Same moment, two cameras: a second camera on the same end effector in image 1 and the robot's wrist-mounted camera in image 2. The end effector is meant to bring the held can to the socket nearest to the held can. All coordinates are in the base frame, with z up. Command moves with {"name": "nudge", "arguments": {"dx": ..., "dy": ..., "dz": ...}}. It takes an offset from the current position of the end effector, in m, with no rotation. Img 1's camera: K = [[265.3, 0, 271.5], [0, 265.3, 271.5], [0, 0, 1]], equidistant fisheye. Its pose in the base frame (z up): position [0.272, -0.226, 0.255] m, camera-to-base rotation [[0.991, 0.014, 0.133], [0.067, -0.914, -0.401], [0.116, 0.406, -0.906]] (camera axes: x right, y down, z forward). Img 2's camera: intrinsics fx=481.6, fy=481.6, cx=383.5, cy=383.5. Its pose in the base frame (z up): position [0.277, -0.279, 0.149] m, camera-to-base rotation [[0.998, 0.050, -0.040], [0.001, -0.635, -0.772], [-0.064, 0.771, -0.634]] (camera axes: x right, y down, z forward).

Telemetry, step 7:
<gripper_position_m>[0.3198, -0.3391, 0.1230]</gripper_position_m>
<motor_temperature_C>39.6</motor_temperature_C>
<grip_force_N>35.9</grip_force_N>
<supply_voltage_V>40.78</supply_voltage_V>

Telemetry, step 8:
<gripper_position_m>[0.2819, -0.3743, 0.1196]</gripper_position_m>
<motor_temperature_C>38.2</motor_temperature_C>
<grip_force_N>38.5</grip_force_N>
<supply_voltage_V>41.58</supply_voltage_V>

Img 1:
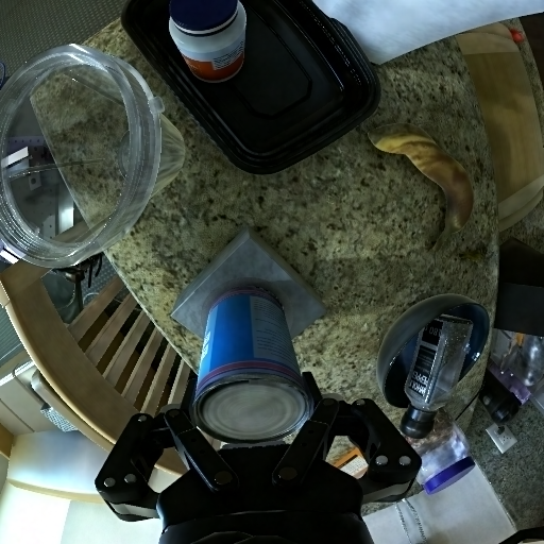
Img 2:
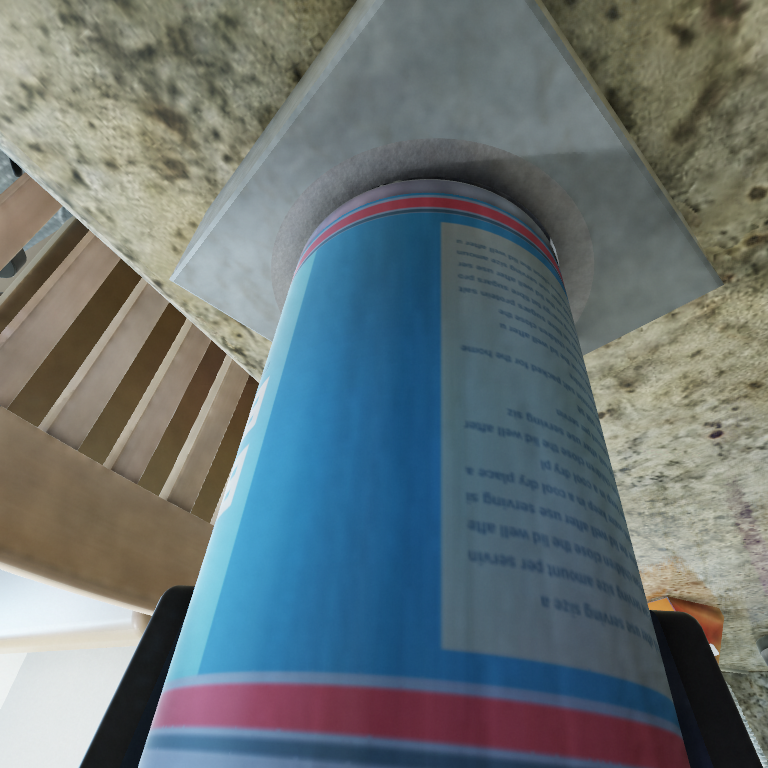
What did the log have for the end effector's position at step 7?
[0.3198, -0.3391, 0.1230]
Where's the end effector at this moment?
[0.2819, -0.3743, 0.1196]
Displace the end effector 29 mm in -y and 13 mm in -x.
{"name": "nudge", "arguments": {"dx": -0.0130, "dy": -0.0290, "dz": 0.0000}}
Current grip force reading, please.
38.5 N
